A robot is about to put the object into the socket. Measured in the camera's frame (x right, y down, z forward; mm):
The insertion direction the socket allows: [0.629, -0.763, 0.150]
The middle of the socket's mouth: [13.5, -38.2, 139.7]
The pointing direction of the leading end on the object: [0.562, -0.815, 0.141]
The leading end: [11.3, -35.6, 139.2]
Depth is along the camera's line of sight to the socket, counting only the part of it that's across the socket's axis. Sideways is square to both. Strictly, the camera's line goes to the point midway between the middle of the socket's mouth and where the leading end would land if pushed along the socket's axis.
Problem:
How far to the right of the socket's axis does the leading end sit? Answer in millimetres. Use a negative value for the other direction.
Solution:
-0.1
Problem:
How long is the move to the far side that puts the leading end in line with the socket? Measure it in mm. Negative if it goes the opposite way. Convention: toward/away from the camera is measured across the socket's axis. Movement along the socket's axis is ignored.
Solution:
-0.1
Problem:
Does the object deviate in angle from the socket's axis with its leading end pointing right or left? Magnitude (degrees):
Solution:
Left, 5°
